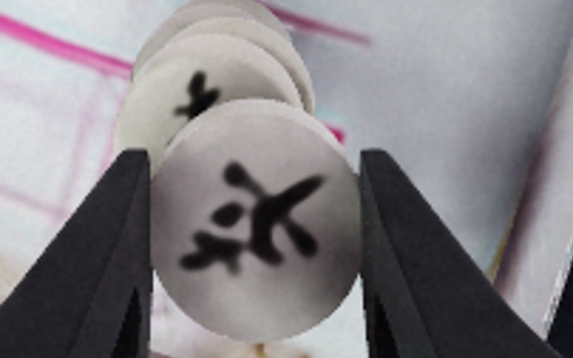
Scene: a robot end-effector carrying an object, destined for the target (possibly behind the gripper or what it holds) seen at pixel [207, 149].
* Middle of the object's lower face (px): [256, 201]
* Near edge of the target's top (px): [221, 55]
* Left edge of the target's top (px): [112, 132]
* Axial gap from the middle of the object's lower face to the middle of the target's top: 5.7 mm
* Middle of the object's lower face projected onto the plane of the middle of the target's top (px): [257, 180]
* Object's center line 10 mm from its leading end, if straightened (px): [252, 242]
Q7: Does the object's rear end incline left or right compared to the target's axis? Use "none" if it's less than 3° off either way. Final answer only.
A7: none
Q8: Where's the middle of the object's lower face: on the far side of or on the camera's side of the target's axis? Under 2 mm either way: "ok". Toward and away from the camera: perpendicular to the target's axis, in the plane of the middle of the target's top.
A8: Far side
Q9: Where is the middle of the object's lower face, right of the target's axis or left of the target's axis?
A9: Right
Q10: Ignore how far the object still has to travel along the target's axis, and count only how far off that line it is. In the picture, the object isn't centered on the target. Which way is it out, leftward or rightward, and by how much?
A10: Rightward, 7.4 mm
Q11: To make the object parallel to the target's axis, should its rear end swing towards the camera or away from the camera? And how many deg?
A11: 10.3° away
